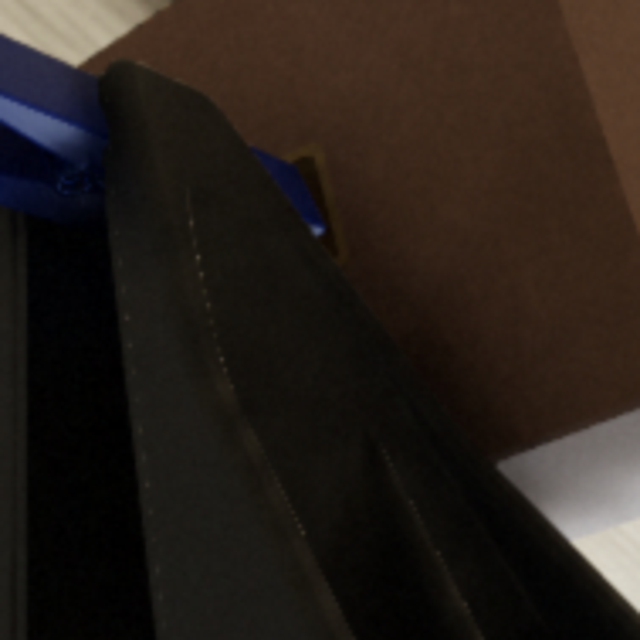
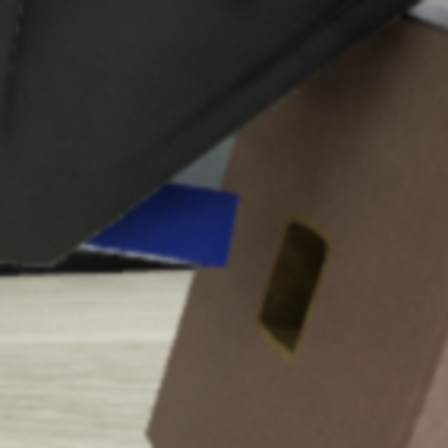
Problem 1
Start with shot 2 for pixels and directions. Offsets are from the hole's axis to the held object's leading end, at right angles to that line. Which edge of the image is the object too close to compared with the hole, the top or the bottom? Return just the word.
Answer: top
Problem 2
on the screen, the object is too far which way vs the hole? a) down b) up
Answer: b
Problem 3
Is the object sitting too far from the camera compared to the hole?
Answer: Yes
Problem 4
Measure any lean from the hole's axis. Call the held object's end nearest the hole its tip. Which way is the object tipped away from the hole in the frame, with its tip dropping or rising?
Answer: rising
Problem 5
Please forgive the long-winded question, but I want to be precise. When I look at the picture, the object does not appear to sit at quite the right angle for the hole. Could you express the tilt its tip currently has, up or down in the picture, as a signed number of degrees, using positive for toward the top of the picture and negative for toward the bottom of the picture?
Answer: +3°
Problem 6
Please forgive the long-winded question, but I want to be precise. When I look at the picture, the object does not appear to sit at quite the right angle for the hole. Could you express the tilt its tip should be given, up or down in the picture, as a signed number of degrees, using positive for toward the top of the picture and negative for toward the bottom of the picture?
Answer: -3°
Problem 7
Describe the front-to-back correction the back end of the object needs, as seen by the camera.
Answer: Leaning toward the camera
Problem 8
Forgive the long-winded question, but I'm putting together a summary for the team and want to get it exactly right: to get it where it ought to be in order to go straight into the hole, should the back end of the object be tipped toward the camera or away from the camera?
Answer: Toward
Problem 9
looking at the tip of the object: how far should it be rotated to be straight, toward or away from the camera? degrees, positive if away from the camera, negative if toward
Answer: +5°
